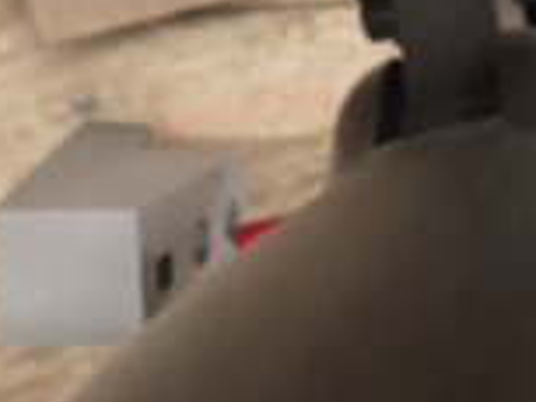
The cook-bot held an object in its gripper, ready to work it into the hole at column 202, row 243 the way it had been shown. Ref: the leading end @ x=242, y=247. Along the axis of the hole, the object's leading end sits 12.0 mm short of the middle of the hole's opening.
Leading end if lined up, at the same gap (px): x=253, y=243
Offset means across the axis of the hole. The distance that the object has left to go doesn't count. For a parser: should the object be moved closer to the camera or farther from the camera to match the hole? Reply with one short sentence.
It should be moved farther from the camera.
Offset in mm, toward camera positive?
8 mm
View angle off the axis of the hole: 68.8°
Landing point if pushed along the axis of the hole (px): x=188, y=248
